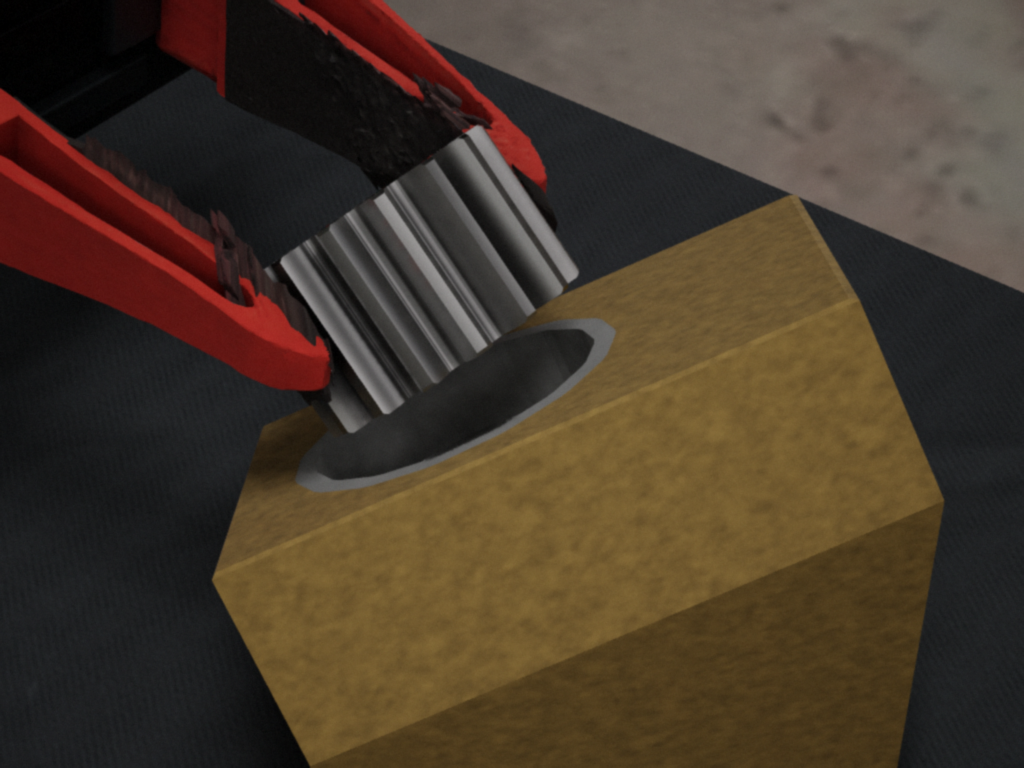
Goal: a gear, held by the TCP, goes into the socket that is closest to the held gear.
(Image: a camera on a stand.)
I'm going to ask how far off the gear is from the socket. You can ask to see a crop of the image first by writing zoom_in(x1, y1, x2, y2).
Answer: zoom_in(150, 100, 650, 600)
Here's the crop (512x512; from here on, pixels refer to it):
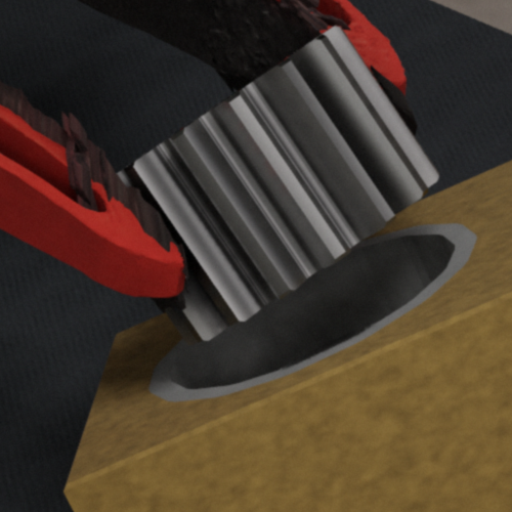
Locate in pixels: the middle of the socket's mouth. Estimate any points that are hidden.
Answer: x=311, y=309
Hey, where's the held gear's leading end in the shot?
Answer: x=315, y=261
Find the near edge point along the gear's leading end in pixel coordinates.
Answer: x=318, y=275
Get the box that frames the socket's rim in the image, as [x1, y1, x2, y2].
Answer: [170, 234, 454, 388]
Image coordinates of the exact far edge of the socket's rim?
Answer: x=295, y=274
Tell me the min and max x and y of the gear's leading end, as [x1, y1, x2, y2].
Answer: [189, 176, 439, 346]
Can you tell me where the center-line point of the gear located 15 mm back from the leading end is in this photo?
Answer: x=254, y=172
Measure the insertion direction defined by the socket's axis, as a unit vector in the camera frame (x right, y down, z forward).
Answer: [0.41, 0.87, 0.26]
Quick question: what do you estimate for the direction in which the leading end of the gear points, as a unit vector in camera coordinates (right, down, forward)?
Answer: [0.56, 0.82, 0.11]
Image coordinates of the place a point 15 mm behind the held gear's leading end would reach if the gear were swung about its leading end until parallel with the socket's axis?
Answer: x=269, y=166
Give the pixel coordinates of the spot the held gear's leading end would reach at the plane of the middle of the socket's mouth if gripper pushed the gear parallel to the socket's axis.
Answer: x=334, y=301
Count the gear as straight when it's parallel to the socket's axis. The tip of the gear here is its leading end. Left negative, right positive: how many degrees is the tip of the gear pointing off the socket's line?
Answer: 8°
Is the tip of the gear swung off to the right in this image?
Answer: Yes.
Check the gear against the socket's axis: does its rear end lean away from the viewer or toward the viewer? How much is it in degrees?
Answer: 9° away
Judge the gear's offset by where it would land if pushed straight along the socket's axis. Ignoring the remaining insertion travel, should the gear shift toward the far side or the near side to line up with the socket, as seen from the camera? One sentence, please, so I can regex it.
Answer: It should shift toward the far side.
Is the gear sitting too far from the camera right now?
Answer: No
